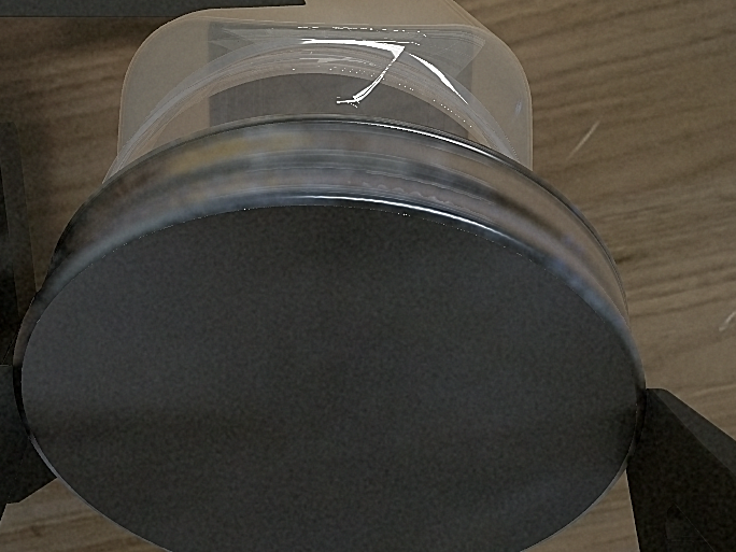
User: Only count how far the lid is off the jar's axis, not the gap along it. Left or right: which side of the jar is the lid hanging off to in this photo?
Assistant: right
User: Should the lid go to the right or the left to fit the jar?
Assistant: It should go to the left.
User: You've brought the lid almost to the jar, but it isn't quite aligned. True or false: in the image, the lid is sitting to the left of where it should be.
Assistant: False
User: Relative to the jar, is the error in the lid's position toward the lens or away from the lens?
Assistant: Away from the lens
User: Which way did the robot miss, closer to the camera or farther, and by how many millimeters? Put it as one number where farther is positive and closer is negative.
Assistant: +1 mm
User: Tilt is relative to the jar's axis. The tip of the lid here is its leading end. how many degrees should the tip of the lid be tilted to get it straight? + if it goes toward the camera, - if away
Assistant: -20°
